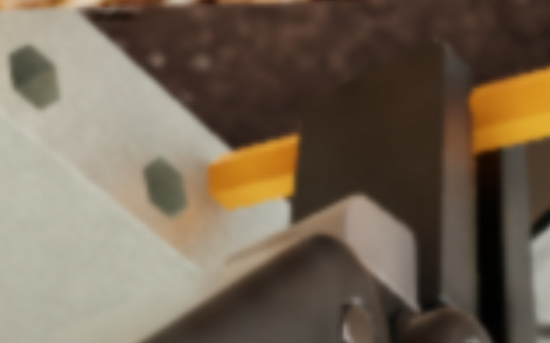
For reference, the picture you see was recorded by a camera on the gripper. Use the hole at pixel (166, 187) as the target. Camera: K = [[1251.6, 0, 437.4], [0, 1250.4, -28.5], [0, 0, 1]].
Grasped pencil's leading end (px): (225, 181)
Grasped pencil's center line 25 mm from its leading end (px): (368, 146)
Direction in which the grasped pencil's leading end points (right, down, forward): [-0.81, 0.27, 0.52]
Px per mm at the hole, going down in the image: 7.7
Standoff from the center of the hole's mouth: 2.1 mm
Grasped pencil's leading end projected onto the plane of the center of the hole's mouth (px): (214, 187)
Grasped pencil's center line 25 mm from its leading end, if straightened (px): (375, 109)
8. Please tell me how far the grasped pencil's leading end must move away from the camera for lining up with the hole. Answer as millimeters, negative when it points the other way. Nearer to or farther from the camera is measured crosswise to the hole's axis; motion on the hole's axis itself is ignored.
-10.3
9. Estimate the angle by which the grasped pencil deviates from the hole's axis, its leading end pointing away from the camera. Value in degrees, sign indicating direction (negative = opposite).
11
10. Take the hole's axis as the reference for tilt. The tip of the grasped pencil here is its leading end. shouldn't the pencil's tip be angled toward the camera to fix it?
yes
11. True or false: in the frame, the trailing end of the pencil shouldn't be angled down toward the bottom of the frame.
True
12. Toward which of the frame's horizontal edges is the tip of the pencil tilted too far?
Toward the top edge
